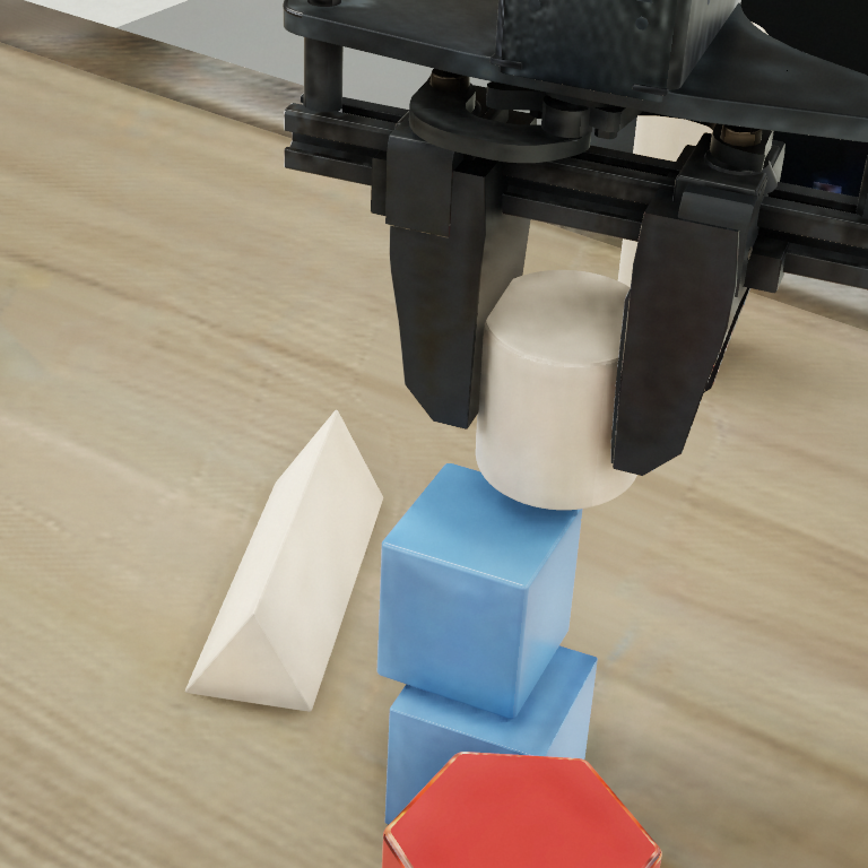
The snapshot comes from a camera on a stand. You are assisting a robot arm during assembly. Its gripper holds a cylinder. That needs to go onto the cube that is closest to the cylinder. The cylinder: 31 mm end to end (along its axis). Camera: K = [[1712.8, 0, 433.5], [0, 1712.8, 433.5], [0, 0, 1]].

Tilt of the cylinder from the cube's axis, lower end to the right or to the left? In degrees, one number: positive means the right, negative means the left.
1
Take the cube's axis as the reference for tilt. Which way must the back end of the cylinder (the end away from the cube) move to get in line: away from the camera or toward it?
Away from the camera
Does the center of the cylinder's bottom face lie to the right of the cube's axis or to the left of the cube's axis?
Right
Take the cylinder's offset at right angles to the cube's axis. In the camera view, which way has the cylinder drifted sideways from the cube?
To the right
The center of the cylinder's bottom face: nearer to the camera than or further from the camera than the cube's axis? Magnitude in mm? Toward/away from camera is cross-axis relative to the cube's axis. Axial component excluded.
10.7 mm further
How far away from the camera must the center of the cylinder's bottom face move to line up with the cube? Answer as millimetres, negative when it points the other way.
-10.7
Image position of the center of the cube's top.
(484, 520)
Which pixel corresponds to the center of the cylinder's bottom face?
(557, 459)
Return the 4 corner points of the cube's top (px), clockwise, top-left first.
(446, 459), (586, 499), (527, 589), (378, 542)
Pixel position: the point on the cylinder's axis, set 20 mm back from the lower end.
(565, 367)
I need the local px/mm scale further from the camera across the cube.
3.4
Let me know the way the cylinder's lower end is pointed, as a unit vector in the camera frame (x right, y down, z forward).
[-0.02, 0.79, 0.61]
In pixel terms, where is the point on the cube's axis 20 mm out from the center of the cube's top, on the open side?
(492, 424)
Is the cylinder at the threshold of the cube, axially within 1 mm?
No
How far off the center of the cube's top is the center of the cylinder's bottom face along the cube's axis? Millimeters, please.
7.1 mm
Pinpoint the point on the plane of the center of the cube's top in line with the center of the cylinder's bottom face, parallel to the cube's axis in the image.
(554, 492)
